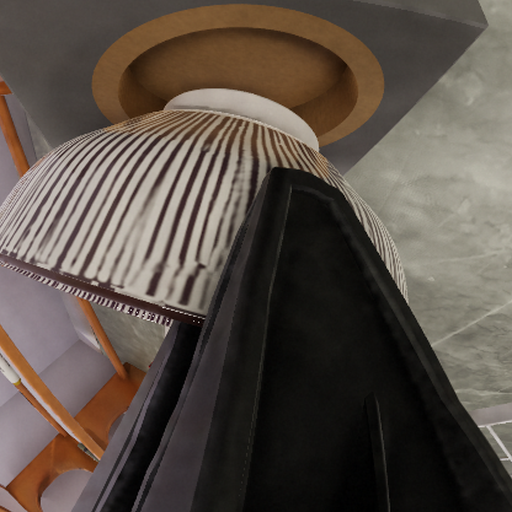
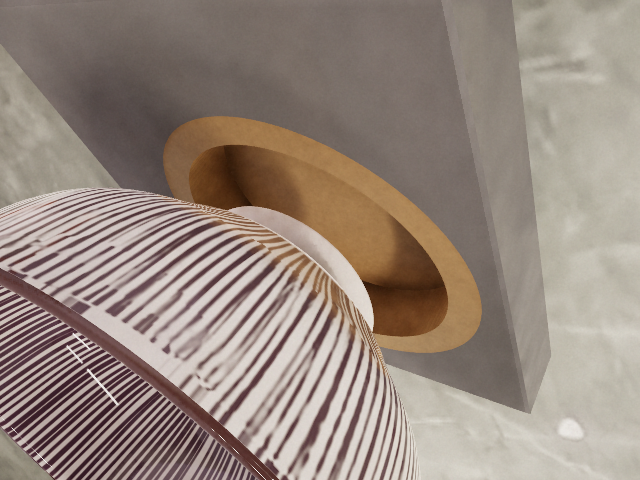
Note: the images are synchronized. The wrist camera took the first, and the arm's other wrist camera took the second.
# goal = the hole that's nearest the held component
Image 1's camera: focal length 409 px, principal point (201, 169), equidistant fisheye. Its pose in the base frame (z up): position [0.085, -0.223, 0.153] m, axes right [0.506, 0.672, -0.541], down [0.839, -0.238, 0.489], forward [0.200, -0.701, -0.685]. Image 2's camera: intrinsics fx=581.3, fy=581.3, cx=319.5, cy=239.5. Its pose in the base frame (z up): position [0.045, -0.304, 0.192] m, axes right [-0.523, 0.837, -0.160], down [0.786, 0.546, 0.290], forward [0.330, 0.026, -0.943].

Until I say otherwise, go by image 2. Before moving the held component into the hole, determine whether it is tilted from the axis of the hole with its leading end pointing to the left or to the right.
right
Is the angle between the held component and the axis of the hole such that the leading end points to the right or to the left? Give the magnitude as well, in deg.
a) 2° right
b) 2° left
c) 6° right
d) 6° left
c
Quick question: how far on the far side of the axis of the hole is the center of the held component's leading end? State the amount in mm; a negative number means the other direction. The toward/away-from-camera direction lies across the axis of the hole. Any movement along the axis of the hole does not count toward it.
1.1
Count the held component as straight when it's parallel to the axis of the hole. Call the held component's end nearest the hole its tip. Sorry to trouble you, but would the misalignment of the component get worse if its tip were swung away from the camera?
Yes
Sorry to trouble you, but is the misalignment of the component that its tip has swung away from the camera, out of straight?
Yes
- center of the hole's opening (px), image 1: (238, 105)
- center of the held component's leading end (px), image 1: (239, 136)
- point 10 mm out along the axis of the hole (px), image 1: (238, 133)
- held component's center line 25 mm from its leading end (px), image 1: (219, 210)
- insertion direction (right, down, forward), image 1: [0.03, -0.94, 0.35]
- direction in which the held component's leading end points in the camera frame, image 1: [0.27, -0.88, 0.39]
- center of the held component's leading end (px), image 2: (288, 284)
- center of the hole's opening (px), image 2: (310, 252)
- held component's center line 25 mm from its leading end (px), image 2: (230, 354)
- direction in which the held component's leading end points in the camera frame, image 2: [0.50, -0.60, 0.62]
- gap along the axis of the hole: 10.4 mm
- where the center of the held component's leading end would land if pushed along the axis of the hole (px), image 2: (308, 253)
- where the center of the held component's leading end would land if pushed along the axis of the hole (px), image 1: (239, 106)
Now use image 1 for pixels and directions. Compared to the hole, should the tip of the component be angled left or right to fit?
Left.
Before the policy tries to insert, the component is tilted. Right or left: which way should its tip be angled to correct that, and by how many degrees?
Left, 13 degrees
